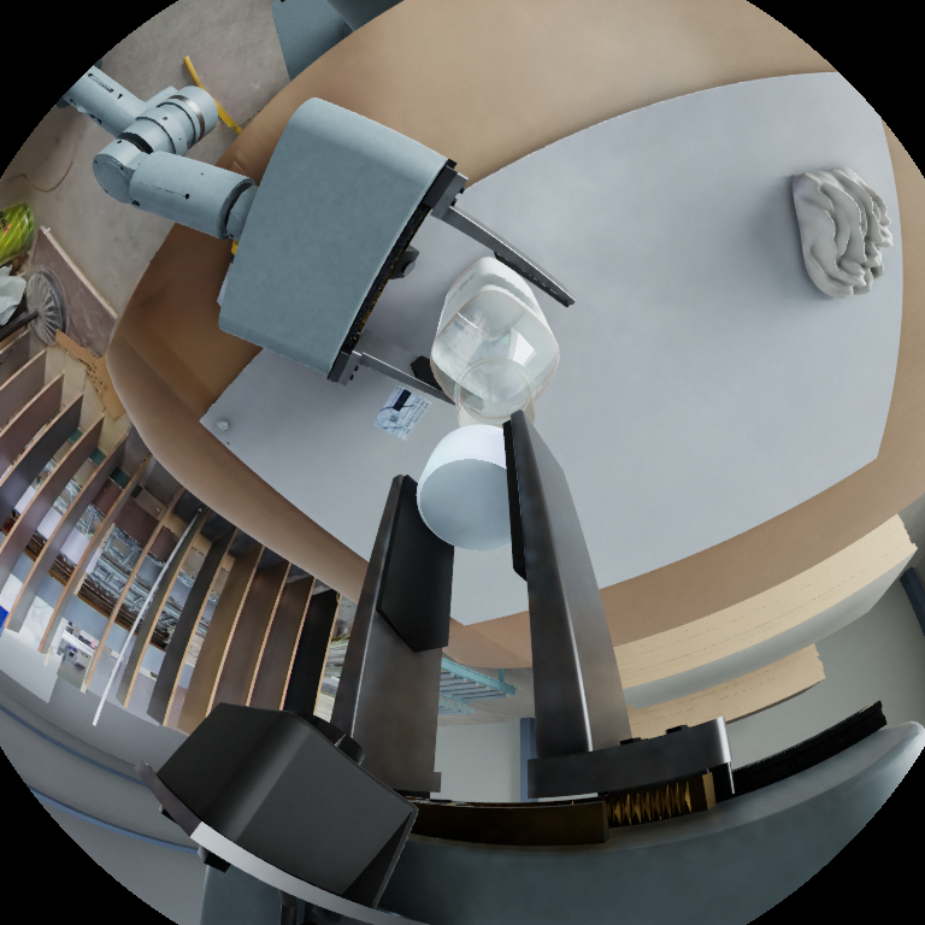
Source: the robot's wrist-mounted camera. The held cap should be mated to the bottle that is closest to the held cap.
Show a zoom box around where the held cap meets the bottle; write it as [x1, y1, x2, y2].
[340, 320, 600, 580]
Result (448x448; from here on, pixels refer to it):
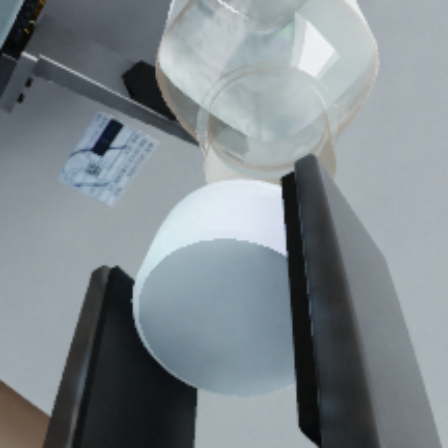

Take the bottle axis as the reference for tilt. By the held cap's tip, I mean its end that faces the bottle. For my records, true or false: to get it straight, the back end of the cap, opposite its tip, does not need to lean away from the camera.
False

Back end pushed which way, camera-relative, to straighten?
Away from the camera.

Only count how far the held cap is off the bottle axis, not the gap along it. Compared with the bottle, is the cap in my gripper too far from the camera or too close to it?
It's too close to the camera.

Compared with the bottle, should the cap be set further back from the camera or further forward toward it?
Further back

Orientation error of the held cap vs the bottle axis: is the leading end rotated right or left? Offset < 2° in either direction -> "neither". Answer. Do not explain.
right

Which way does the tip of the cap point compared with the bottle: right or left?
Right

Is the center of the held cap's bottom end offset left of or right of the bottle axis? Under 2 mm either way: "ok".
left

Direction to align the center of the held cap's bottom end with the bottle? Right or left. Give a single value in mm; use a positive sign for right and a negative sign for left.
6.0
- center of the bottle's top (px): [270, 169]
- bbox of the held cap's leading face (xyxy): [156, 179, 339, 337]
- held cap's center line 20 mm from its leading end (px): [232, 322]
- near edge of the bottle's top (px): [269, 112]
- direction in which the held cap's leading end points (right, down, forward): [0.17, -0.49, 0.86]

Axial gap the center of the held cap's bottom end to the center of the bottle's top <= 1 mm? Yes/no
no
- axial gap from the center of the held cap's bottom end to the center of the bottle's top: 37.0 mm
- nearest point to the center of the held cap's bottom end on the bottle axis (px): [276, 274]
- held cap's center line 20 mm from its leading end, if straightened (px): [246, 340]
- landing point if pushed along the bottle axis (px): [246, 160]
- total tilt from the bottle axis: 14°
